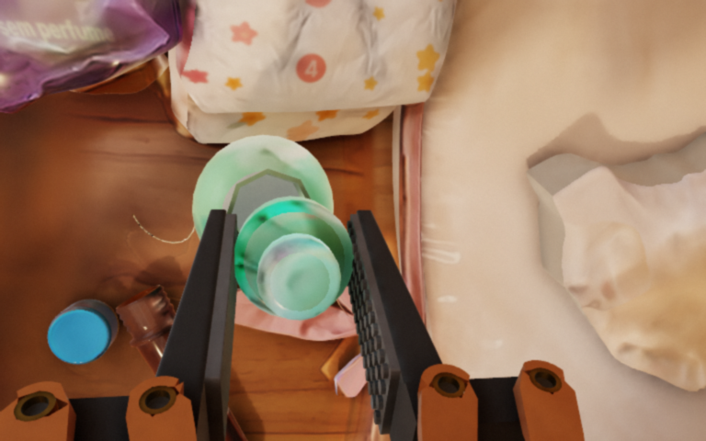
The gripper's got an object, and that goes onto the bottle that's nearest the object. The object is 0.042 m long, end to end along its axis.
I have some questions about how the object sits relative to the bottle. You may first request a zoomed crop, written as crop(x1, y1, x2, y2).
crop(180, 140, 420, 380)
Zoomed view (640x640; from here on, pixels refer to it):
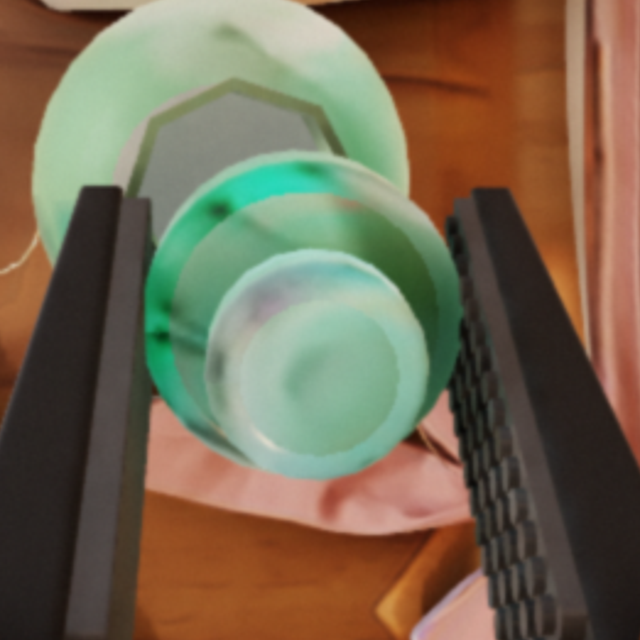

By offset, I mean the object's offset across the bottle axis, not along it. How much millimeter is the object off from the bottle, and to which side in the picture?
5.7 mm to the right

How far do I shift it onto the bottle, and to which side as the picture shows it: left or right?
5.7 mm to the left

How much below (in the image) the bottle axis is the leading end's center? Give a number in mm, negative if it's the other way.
11.2

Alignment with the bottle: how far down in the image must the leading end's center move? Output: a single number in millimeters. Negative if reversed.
-11.2

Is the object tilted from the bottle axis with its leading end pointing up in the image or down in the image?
Up

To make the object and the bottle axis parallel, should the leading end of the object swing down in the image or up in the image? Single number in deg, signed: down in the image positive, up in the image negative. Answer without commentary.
2.6
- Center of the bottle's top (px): (243, 196)
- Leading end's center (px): (298, 294)
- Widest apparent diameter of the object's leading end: 294 px
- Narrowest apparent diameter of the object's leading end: 283 px
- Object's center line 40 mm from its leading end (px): (318, 373)
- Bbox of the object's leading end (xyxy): [149, 149, 442, 436]
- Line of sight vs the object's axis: 10.2 degrees
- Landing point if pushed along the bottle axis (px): (293, 288)
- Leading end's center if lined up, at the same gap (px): (247, 199)
